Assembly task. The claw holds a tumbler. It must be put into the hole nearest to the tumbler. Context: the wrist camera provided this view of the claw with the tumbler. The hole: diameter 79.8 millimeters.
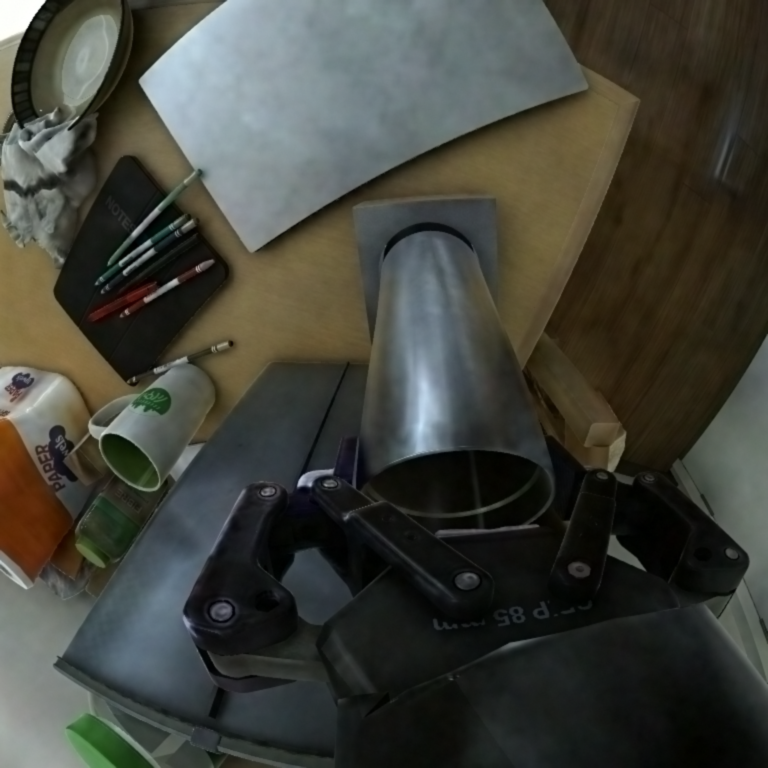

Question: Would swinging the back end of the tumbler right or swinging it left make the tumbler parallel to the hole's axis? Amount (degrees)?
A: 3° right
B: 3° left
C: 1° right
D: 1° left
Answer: B
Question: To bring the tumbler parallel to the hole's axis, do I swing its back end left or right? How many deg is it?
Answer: left, 3°
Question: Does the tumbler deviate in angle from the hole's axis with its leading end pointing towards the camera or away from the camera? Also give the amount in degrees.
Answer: towards, 12°
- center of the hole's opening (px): (429, 272)
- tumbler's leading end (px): (430, 275)
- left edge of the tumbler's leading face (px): (381, 277)
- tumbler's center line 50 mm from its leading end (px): (435, 310)
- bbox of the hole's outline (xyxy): [378, 222, 480, 319]
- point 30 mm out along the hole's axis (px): (429, 283)
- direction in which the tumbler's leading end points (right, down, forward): [0.04, -0.69, 0.72]
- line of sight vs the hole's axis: 15°
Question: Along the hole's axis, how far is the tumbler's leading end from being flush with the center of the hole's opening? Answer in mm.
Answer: Can't tell exactly from this far: about 0 to 28 mm. A closer look would help.
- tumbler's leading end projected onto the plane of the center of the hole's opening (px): (430, 272)
